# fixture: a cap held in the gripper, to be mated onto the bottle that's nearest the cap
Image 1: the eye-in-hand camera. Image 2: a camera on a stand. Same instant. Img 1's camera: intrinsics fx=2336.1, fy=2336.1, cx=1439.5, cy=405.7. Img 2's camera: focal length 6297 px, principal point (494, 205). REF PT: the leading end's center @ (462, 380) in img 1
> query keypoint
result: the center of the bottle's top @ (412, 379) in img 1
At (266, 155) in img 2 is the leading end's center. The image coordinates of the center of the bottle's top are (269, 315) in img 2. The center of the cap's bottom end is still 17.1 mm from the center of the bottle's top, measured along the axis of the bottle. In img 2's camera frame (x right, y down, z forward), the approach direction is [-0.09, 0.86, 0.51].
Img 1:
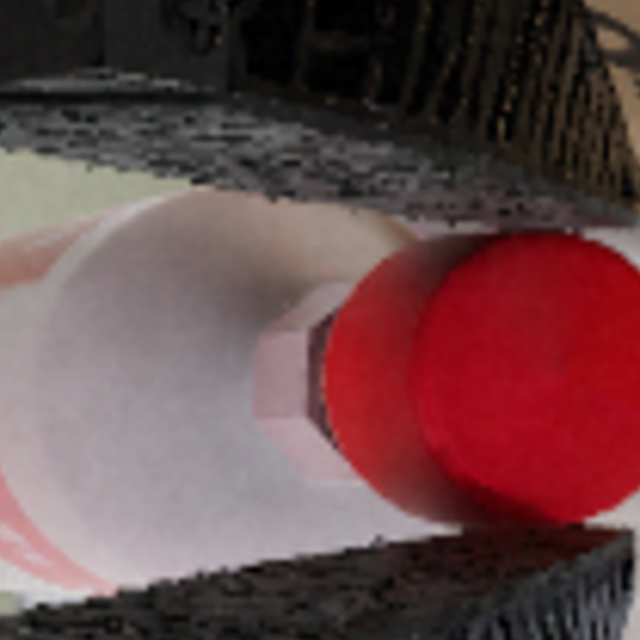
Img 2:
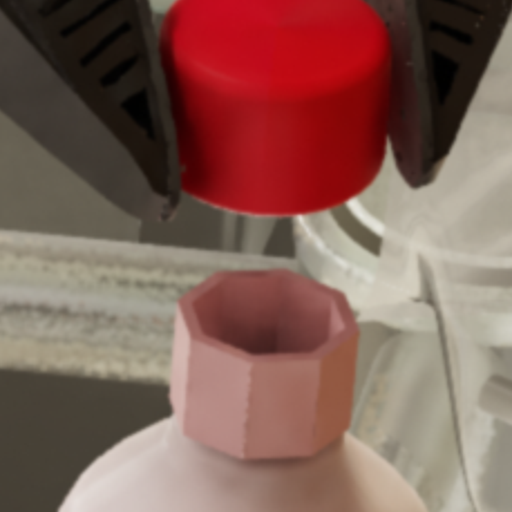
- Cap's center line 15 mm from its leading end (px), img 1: (560, 377)
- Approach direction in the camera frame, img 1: [-0.73, 0.03, 0.68]
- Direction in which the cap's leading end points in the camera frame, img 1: [-0.77, 0.01, 0.63]
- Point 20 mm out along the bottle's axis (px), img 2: (283, 146)
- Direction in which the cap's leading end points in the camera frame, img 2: [-0.09, 0.82, 0.57]
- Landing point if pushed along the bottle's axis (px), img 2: (254, 299)
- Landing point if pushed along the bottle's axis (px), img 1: (375, 387)
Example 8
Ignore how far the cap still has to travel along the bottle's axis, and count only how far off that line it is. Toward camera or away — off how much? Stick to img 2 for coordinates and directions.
3 mm away from the camera.
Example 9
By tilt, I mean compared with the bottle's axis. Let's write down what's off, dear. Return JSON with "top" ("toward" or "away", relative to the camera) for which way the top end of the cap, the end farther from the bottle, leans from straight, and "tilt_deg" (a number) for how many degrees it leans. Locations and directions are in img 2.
{"top": "toward", "tilt_deg": 3.9}
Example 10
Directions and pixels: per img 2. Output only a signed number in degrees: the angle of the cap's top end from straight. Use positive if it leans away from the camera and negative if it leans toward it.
-3.9
